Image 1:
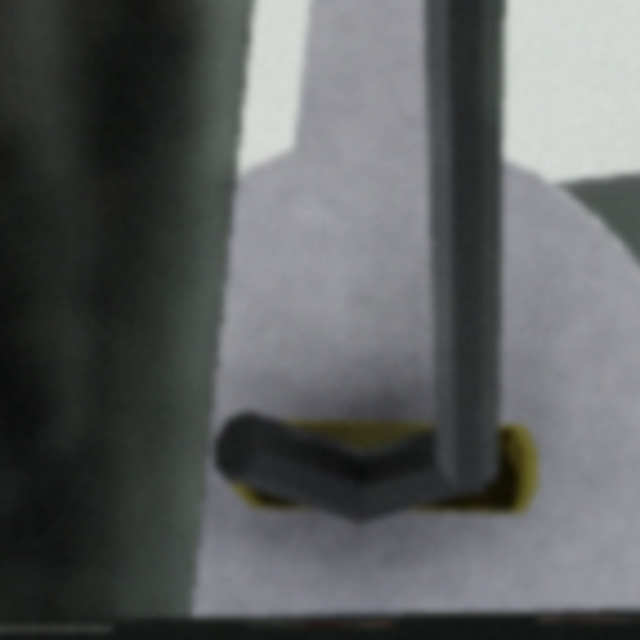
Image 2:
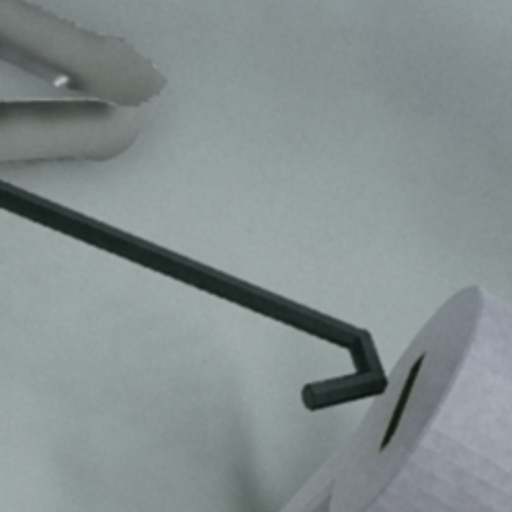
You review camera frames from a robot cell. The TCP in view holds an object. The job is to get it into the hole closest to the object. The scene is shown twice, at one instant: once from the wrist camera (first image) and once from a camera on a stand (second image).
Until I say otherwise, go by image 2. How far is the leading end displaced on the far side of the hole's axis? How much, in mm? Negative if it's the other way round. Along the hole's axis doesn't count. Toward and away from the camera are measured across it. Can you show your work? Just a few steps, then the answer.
Leading end at (387, 386), hole at (402, 400)
Gap along the axis ≈ 4.4 mm
Pushed straight in, it lands at (407, 398)
Its miss has a component of 3.6 px to the near side
Scale that way ≈ 1.17 px/mm
Offset = 3.6 / 1.17 = 3.1 mm
Answer: -3.1
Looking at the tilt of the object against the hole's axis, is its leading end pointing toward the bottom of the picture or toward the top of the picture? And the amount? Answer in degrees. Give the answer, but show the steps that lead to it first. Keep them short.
Leading end at (387, 386)
50 mm back along its center line: (117, 277)
If it were straight, that would be at (134, 237)
The difference has a component of 43.7 px toward the bottom of the picture
At about 5.95 px/mm, that's 43.7 / 5.95 = 7.3 mm
Its tail end leans asin(7.3 / 50) = 8° that way, so its leading end points toward the top of the picture
Answer: Up, 8°
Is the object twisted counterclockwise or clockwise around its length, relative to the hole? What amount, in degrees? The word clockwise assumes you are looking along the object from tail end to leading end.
Counterclockwise, 3°
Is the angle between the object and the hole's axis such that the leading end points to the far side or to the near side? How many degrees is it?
Near side, 6°
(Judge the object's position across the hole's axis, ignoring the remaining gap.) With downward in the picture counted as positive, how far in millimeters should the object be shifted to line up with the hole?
+0.8 mm
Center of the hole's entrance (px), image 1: (382, 466)
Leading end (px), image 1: (365, 497)
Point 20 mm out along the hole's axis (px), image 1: (387, 421)
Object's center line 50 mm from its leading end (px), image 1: (345, 230)
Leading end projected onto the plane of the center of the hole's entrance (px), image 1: (365, 505)
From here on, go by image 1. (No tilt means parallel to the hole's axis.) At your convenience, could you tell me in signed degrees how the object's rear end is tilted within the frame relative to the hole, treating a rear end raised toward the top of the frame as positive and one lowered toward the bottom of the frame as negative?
+10°
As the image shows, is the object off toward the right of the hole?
No
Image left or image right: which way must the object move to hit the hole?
Image right
